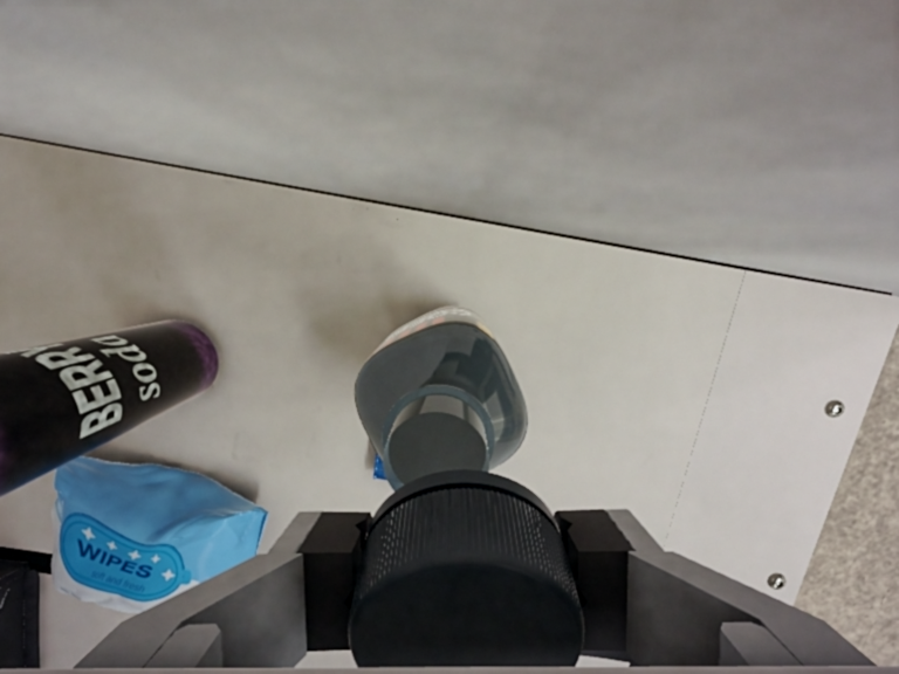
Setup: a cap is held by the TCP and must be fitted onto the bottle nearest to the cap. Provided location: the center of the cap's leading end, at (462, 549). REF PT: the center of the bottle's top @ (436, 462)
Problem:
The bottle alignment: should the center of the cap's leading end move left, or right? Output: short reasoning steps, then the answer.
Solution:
Leading end at (462, 549), bottle at (436, 462)
Gap along the axis ≈ 42.7 mm
Pushed straight on, it lands at (460, 453)
Its miss has a component of 24.2 px right
Scale that way ≈ 3.29 px/mm
Offset = 24.2 / 3.29 = 7.4 mm
So: Left

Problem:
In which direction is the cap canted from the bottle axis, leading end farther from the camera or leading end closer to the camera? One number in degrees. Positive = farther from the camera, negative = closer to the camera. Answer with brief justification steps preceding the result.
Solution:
If it were straight, the cap would be seen about 37° from end-on
It's seen about 48° from end-on
Its tail end leans 48 - 37 = 11° farther from the camera, so its leading end points closer to the camera
So: -11

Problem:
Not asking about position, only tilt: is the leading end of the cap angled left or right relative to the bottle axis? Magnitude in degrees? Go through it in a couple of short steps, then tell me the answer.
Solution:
Leading end at (462, 549)
10 mm back along its center line: (464, 595)
If it were straight, that would be at (463, 587)
The difference has a component of 1.2 px right
At about 5.62 px/mm, that's 1.2 / 5.62 = 0.2 mm
Its tail end leans asin(0.2 / 10) = 1° that way, so its leading end points left
So: Left, 1°

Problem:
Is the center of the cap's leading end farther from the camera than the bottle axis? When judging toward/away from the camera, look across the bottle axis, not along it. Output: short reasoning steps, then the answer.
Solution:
Leading end at (462, 549), bottle at (436, 462)
Gap along the axis ≈ 42.7 mm
Pushed straight on, it lands at (460, 453)
Its miss has a component of 10.8 px closer to the camera
Scale that way ≈ 3.06 px/mm
Offset = 10.8 / 3.06 = 3.5 mm
So: No
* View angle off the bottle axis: 27°
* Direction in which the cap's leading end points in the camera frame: [0.00, -0.35, 0.94]
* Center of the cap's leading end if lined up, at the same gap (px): (425, 562)
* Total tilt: 11°
